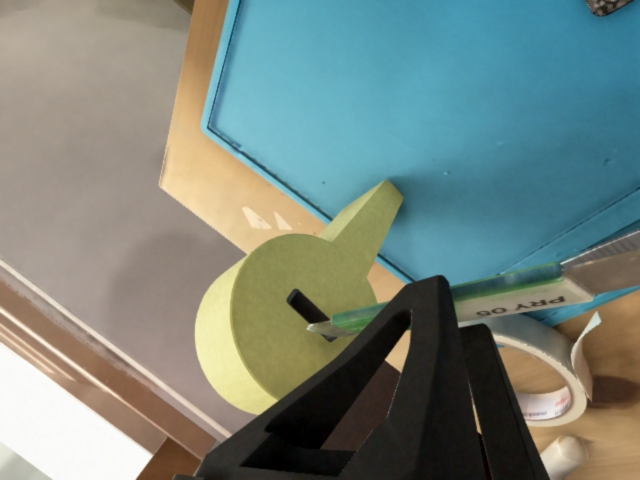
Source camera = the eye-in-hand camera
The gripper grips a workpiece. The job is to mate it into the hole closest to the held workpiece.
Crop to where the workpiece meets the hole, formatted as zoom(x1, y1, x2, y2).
zoom(260, 250, 410, 400)
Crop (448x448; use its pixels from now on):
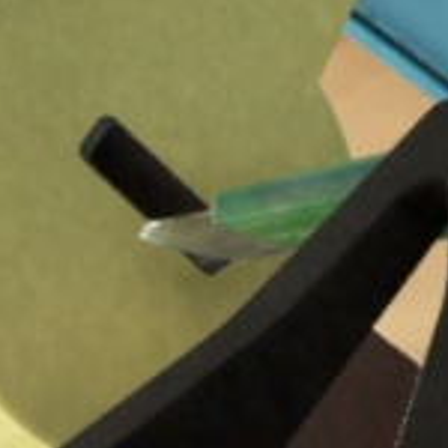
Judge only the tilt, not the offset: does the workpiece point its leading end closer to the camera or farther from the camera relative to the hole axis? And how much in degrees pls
closer, 7 degrees
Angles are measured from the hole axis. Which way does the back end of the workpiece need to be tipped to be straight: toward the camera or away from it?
The back end needs to be tipped toward the camera.
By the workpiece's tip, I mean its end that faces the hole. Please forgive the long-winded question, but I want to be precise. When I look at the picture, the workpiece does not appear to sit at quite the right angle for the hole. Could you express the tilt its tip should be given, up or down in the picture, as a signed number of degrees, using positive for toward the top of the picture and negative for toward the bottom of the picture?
-5°
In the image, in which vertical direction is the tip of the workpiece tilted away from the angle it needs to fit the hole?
Up
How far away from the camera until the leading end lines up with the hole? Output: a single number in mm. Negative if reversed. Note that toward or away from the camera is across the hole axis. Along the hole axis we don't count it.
5.1
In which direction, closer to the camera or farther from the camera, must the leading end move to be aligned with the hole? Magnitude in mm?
farther, 5.1 mm
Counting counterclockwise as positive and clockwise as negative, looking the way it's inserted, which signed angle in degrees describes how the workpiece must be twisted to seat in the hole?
-30°
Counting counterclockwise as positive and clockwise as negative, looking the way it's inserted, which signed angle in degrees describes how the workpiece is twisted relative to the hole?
30°
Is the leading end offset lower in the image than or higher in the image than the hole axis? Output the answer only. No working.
lower
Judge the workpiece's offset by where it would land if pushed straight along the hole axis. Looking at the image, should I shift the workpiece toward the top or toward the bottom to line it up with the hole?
Shift it toward the top of the image.
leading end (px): (171, 247)
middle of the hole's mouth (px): (161, 197)
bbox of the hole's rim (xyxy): [90, 127, 225, 264]
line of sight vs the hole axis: 35 degrees
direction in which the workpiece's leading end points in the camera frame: [-0.66, 0.28, 0.70]
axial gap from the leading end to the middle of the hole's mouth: 5.6 mm
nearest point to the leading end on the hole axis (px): (182, 188)
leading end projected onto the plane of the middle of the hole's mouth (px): (150, 254)
